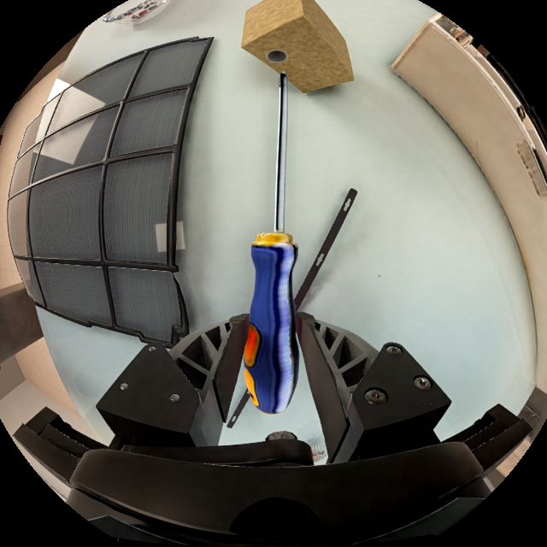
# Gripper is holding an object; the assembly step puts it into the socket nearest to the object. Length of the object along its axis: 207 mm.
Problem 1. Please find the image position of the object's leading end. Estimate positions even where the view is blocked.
(283, 71)

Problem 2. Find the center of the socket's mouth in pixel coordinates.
(277, 56)

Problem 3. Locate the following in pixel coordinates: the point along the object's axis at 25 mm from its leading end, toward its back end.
(282, 103)

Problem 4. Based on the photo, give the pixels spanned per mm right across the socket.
1.8

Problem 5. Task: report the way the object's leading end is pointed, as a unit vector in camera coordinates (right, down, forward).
[0.03, -0.98, -0.19]

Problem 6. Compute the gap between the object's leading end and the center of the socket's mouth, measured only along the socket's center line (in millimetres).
9.0

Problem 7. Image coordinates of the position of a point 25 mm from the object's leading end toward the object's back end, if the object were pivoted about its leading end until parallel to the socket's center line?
(283, 103)

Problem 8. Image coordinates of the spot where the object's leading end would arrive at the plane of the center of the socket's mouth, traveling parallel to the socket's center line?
(282, 62)

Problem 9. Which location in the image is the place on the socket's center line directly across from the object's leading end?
(277, 65)

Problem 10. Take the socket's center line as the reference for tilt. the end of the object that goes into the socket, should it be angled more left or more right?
left

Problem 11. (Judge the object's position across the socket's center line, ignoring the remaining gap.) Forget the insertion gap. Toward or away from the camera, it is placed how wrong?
Too far away from the camera

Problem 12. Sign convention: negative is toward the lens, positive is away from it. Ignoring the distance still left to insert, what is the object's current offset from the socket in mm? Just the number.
5.6
